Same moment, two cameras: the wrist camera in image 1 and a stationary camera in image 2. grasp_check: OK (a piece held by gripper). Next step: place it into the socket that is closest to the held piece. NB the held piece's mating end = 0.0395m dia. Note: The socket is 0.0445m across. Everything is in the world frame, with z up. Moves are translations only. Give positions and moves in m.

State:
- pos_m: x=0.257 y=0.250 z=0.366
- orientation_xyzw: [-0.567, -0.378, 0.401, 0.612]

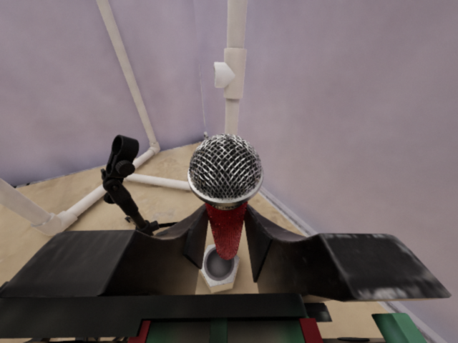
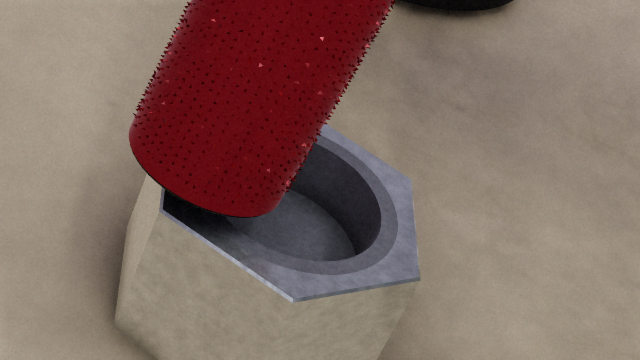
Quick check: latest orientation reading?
[-0.567, -0.378, 0.401, 0.612]
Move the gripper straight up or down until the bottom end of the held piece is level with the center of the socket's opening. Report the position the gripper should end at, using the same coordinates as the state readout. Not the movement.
x=0.257 y=0.250 z=0.359
